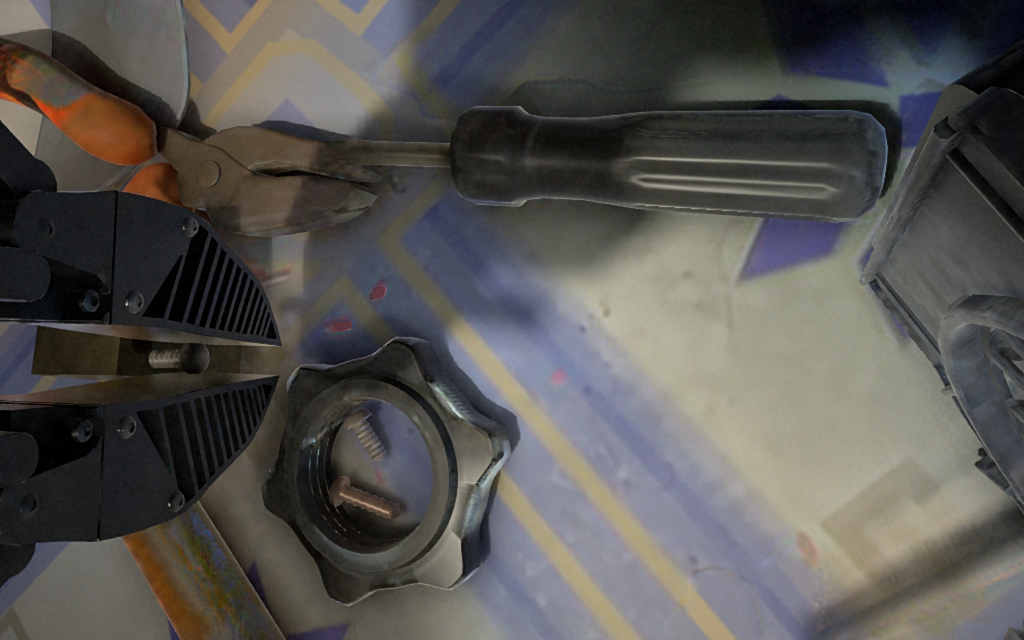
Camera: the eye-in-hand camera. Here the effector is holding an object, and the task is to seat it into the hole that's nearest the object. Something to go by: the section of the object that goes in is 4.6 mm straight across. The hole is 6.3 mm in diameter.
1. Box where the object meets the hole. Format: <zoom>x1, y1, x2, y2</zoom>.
<zoom>110, 320, 210, 420</zoom>
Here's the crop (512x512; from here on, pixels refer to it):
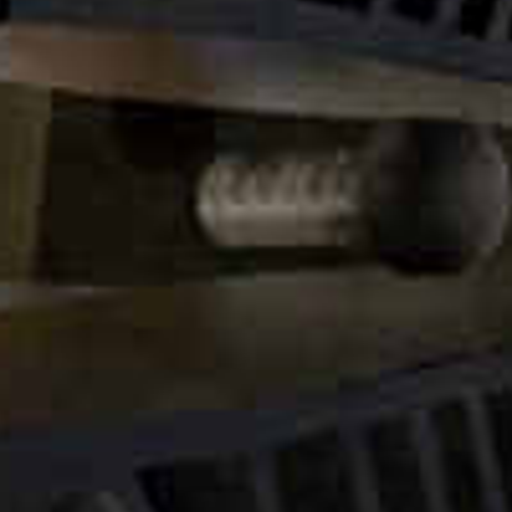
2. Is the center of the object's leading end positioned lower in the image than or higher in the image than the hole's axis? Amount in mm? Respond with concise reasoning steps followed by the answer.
Leading end at (205, 200), hole at (166, 114)
Gap along the axis ≈ 2.4 mm
Pushed straight in, it lands at (167, 201)
Its miss has a component of 86.7 px down in the image
Scale that way ≈ 20.5 px/mm
Offset = 86.7 / 20.5 = 4.2 mm
Final answer: Lower, 4.2 mm
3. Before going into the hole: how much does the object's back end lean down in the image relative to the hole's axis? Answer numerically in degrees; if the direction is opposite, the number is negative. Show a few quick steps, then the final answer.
Leading end at (205, 200)
10 mm back along its center line: (365, 195)
If it were straight, that would be at (364, 200)
The difference has a component of 4.6 px up in the image
At about 21.01 px/mm, that's 4.6 / 21.01 = 0.2 mm
Its back end leans asin(0.2 / 10) = 1° that way, so its leading end points down in the image
Final answer: -1
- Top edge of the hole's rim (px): (167, 49)
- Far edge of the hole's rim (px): (218, 114)
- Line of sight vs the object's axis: 44°
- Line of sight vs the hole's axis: 43°
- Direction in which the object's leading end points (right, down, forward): [-0.94, 0.04, 0.35]
